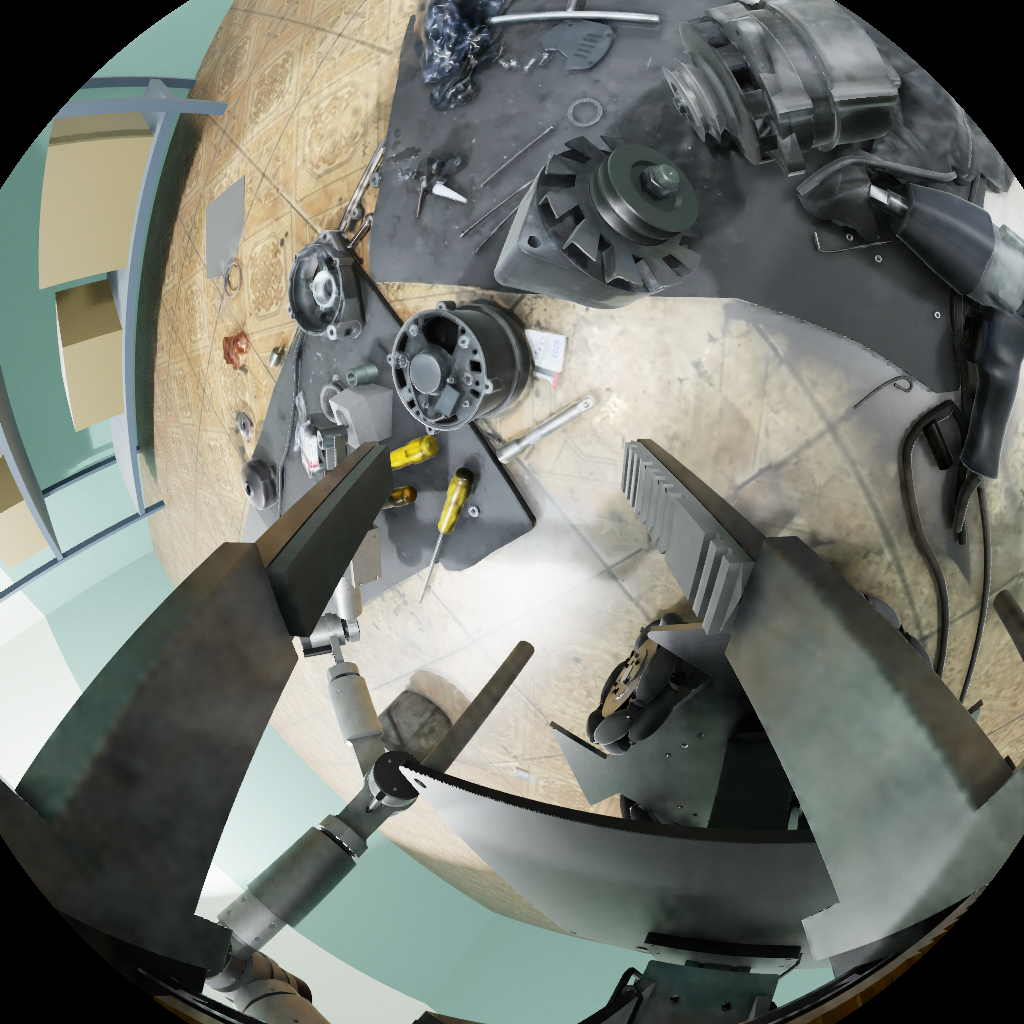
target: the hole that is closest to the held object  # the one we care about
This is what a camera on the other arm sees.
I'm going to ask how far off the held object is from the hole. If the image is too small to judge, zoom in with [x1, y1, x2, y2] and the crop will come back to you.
[280, 400, 380, 500]
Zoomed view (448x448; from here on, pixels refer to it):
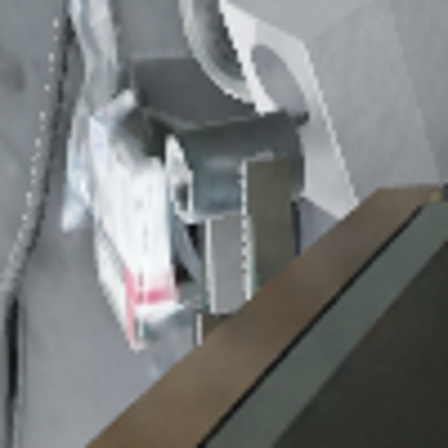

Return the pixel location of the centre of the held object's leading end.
(289, 154)

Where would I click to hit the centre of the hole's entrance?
(279, 84)

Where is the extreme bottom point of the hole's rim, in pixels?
(305, 125)

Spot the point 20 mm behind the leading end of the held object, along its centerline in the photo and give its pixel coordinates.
(225, 167)

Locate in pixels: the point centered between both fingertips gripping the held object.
(241, 147)

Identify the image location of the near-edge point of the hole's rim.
(293, 74)

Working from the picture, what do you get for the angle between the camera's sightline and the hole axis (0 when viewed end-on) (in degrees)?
70.0 degrees

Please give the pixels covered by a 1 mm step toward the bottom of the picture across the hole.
3.3

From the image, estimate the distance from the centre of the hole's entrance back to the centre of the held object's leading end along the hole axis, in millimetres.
10 mm

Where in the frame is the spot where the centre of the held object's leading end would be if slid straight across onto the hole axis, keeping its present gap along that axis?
(253, 102)

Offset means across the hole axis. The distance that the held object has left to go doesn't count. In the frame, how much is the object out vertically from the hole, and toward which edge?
19 mm, toward the bottom edge

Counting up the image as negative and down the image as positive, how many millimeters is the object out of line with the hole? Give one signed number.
+19 mm

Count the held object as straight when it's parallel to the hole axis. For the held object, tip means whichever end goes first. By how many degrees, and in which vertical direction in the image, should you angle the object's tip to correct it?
21.9° up

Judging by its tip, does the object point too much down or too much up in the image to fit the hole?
down

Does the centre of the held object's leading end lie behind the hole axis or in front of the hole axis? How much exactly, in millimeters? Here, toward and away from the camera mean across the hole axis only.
Can't tell exactly from this view: somewhere between 9 mm in front and 7 mm behind. I'd look again from closer, or from another side.
